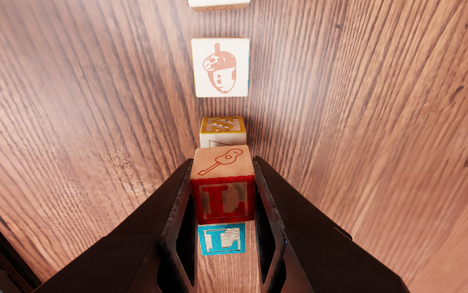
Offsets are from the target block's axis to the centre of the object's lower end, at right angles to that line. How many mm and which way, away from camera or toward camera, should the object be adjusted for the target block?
1.6 mm toward the camera.
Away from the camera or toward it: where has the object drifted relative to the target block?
Away from it
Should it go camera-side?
Yes.
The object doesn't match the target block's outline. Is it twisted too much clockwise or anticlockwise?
anticlockwise
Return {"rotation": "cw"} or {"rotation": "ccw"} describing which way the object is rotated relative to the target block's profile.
{"rotation": "ccw"}
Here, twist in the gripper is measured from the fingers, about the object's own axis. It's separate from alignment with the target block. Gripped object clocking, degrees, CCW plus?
+2°
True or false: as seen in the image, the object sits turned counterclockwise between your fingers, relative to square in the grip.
True
